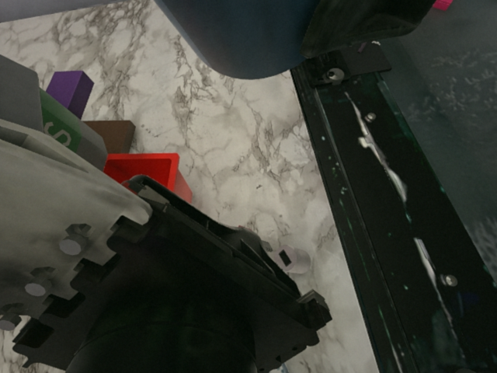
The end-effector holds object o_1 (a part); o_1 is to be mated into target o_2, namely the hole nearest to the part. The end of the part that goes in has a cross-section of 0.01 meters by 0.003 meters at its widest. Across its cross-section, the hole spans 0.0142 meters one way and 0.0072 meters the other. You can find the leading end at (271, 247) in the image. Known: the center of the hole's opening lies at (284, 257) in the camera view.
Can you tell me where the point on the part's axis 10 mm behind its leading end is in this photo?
(265, 246)

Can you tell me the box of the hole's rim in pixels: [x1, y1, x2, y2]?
[279, 250, 290, 265]

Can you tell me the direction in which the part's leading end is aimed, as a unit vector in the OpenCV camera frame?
[0.59, 0.35, 0.73]

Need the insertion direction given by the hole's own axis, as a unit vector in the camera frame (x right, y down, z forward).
[0.61, 0.34, 0.72]

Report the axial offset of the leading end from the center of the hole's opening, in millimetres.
33.1 mm

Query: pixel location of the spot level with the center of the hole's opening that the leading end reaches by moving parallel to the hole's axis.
(287, 251)

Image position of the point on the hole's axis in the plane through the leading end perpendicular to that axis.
(268, 254)

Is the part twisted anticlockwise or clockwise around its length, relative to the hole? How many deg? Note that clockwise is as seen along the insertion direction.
Can't tell exactly from this view: probably between 18° clockwise and 11° anticlockwise. A closer look or another angle would help.

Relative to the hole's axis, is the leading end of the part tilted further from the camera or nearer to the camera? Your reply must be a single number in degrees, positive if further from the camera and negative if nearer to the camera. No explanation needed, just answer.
1

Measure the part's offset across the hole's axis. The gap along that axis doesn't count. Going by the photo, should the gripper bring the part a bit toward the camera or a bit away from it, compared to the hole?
A bit away from the camera, 1.9 mm.

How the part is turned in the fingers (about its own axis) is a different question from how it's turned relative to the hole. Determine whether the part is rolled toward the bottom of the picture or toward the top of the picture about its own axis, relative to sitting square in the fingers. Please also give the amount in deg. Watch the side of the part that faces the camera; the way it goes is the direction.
Can't tell exactly from this view: somewhere between 23° up and 6° down. I'd look again from closer, or from another side.
